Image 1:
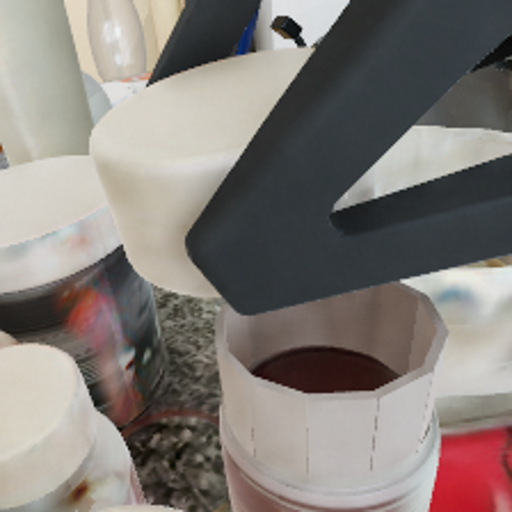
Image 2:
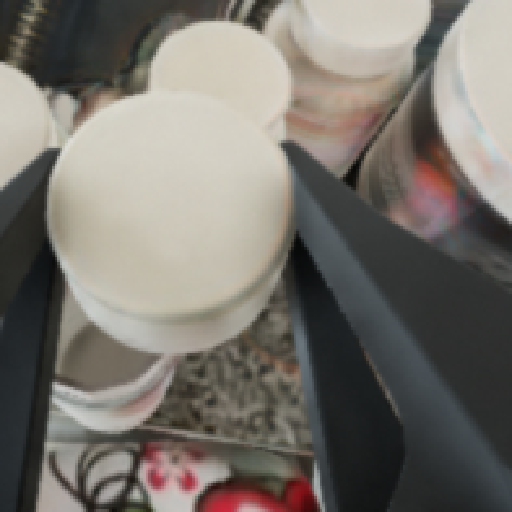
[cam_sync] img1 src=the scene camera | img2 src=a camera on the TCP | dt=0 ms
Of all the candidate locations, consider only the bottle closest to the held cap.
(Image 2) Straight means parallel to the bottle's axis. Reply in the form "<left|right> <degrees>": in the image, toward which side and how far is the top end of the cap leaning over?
left 4
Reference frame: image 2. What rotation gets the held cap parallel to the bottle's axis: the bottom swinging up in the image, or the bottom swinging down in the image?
Up
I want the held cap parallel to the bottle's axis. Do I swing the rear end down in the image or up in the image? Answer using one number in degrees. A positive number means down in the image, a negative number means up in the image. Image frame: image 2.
4
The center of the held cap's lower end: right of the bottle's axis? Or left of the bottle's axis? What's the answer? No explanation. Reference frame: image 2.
Right
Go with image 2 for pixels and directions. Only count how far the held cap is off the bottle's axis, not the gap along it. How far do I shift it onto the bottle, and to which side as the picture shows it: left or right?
14.2 mm to the left
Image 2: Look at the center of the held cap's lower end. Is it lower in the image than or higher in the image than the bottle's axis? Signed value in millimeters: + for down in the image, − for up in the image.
-7.1
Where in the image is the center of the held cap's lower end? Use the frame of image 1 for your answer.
(241, 226)
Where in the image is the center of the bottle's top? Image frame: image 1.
(321, 322)
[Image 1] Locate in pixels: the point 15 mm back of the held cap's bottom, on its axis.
(228, 141)
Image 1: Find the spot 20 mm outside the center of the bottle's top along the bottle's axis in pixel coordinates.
(322, 207)
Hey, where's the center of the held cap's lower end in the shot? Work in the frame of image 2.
(173, 242)
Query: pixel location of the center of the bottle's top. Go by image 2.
(97, 296)
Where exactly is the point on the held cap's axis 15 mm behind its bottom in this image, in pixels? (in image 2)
(172, 209)
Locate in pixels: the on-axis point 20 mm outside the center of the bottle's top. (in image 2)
(90, 270)
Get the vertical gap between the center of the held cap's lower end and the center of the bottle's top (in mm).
12.9
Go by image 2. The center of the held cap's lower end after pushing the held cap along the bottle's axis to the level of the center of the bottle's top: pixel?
(170, 261)
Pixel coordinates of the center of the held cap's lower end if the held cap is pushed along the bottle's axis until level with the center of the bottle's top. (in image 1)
(247, 288)
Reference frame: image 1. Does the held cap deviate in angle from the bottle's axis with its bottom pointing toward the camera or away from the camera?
Away
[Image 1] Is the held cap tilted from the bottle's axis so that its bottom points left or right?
Right
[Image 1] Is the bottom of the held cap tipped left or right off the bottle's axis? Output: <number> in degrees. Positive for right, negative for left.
2
